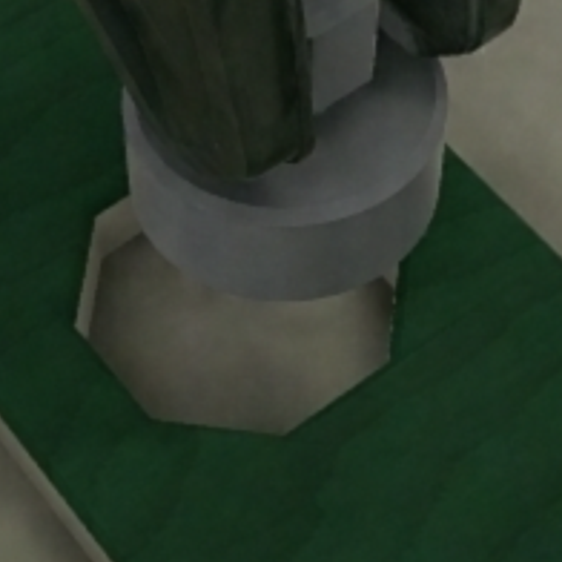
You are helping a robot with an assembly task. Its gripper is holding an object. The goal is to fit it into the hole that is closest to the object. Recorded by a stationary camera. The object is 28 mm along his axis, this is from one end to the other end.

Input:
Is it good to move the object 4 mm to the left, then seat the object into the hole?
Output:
No. Tilt the object's upper end 5 deg toward the viewer, pivoting on its lower end. Then make that move, and guide it straight in.
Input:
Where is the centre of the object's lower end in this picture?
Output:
[282, 180]
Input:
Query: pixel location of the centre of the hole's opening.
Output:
[237, 282]
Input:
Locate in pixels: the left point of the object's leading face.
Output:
[130, 182]
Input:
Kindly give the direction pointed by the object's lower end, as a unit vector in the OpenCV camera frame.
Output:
[0.12, 0.58, 0.81]
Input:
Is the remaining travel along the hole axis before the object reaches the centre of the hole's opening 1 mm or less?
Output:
No
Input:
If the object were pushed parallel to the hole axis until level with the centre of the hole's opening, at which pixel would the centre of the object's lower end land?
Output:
[281, 284]
